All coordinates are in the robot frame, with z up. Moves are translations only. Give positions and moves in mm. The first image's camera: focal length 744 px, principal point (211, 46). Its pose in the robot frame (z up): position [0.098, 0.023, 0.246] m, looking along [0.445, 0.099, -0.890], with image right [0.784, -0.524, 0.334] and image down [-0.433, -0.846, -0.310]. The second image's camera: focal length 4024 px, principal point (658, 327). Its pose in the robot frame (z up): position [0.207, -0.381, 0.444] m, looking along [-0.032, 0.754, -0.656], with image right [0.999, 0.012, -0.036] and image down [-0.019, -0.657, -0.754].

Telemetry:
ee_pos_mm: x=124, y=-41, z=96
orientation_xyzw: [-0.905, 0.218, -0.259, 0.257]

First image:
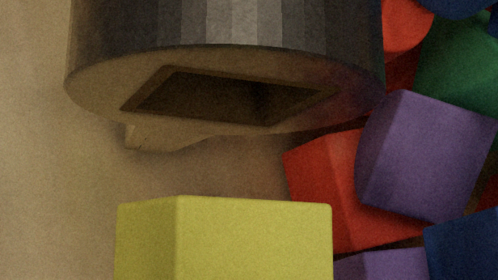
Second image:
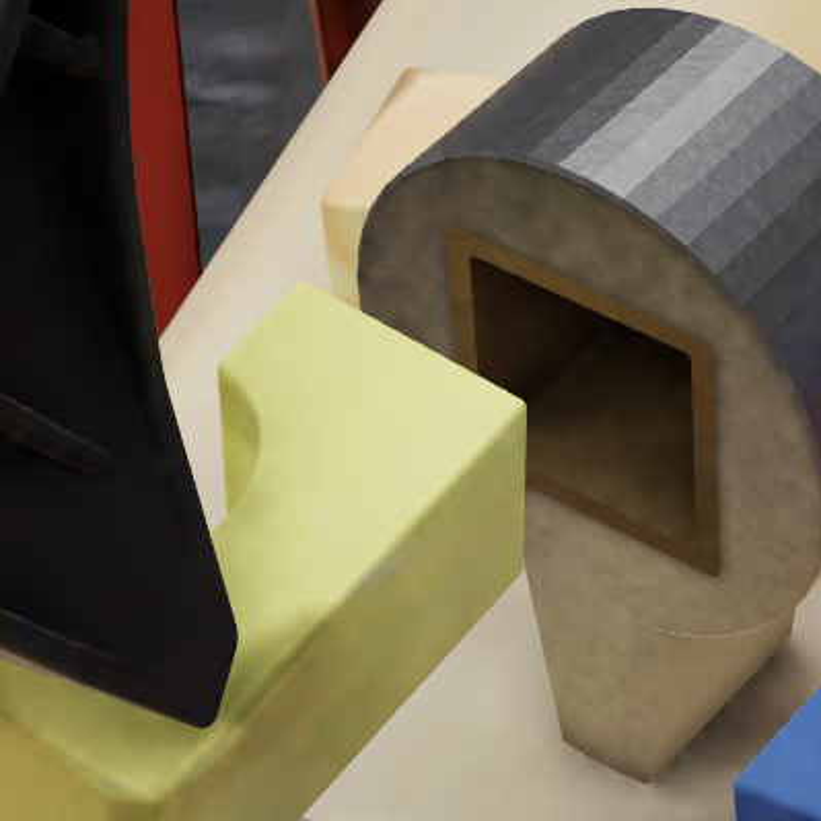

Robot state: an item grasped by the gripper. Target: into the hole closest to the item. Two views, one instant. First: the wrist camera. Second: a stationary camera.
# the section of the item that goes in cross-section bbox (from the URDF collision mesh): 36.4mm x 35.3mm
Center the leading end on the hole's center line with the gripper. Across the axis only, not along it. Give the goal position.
x=129, y=-44, z=82
